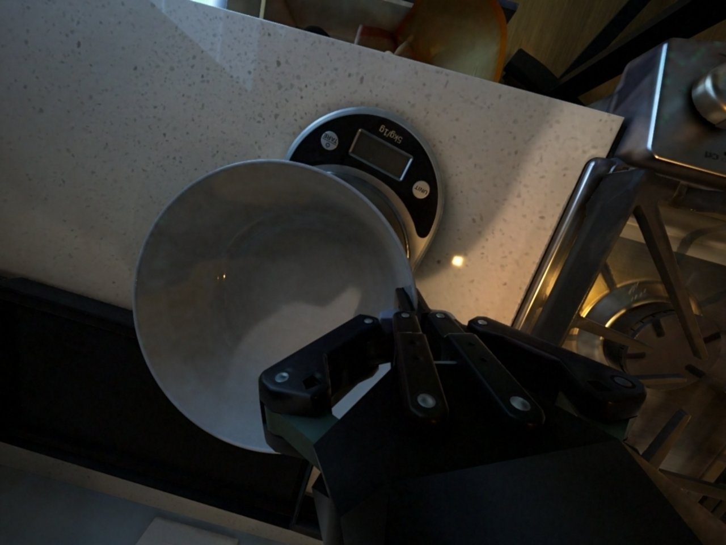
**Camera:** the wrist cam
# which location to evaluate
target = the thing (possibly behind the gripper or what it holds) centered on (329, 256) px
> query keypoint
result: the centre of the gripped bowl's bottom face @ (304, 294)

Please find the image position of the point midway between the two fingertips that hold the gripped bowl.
(405, 302)

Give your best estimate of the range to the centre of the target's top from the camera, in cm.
23.0 cm

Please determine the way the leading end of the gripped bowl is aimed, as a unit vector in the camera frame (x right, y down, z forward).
[0.09, -0.07, 0.99]

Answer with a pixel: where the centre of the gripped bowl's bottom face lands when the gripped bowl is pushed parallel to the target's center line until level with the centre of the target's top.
(309, 288)

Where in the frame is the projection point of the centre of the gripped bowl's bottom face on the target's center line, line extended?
(325, 260)

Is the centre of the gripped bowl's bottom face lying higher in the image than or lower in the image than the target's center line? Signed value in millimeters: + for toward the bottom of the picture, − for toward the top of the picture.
30.0

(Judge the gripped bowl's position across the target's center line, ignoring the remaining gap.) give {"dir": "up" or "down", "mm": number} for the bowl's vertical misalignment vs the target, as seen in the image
{"dir": "down", "mm": 30.0}

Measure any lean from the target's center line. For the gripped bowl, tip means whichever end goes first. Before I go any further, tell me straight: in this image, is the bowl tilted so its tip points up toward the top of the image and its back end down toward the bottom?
No

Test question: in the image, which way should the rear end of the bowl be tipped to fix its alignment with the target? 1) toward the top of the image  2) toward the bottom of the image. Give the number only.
2

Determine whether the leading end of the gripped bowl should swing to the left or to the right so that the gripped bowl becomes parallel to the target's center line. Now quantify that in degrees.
1° left
